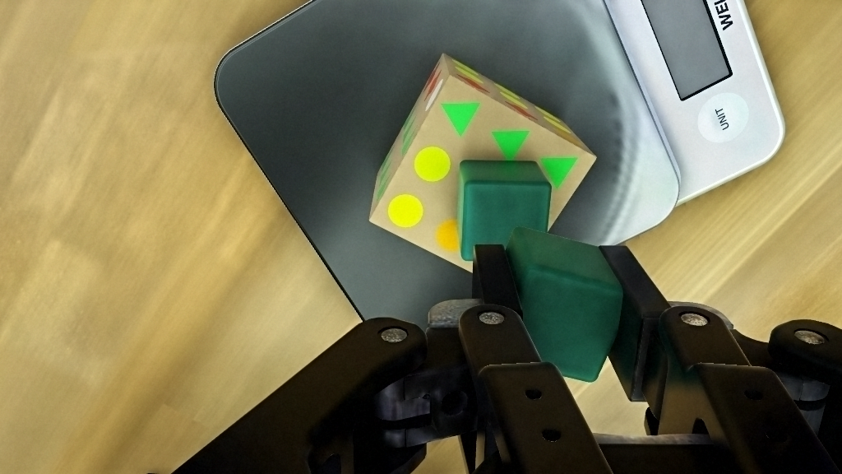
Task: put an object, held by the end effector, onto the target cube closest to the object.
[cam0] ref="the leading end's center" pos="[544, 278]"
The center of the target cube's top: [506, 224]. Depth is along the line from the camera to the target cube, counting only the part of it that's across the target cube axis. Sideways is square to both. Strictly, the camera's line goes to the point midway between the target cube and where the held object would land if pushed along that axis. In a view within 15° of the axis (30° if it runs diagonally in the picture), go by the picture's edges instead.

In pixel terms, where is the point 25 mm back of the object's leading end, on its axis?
[563, 327]
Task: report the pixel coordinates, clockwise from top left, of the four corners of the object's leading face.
[513, 222], [608, 247], [573, 330], [483, 308]
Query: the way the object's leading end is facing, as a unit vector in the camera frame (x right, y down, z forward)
[0.01, -0.39, 0.92]
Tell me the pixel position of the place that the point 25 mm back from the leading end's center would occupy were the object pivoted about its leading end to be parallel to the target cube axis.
[564, 327]
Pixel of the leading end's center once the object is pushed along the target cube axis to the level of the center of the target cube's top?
[528, 239]
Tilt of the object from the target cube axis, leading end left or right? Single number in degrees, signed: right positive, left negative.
1
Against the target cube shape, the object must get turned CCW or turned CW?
CCW
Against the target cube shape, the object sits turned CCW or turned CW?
CW
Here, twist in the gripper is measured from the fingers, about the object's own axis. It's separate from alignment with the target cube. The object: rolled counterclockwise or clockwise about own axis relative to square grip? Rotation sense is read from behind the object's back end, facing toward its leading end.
Clockwise
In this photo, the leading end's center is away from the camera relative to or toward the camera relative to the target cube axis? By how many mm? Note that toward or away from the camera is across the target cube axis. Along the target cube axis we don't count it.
Away, 7.0 mm
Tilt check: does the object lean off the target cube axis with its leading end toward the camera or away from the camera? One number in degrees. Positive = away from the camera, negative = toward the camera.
0
